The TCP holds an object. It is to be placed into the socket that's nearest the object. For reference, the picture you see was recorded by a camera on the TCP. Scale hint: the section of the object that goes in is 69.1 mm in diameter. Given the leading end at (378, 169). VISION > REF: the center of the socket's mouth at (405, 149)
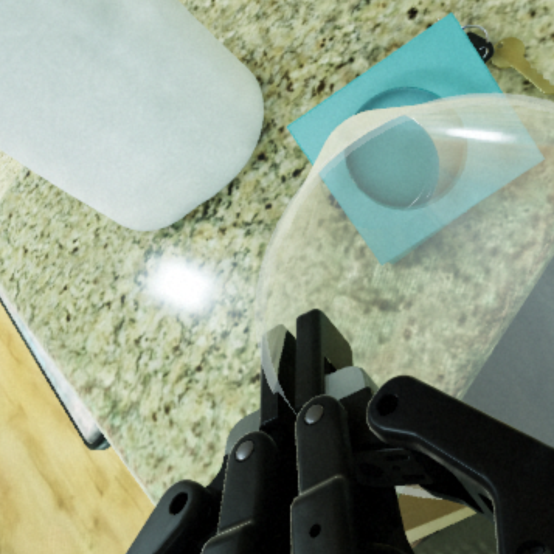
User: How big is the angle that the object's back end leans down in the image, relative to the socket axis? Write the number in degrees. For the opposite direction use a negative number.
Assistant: 6

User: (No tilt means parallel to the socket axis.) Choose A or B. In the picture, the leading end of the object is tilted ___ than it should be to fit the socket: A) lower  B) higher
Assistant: B

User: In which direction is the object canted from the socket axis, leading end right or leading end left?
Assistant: left

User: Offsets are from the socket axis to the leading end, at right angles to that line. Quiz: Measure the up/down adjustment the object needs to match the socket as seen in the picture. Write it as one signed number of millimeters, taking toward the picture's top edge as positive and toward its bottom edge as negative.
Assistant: +11 mm

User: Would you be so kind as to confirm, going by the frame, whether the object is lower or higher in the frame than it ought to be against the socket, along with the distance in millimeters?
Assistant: Lower, 11 mm

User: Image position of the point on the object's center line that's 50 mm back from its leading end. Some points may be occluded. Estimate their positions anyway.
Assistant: (392, 190)

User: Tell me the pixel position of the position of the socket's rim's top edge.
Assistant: (406, 86)

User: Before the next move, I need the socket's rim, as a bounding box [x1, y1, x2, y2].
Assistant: [344, 86, 467, 210]

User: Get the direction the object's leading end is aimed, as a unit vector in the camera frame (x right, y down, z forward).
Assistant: [-0.06, -0.24, 0.97]

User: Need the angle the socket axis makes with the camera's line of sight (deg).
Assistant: 7°

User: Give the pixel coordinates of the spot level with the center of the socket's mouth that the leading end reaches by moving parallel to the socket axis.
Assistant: (377, 168)
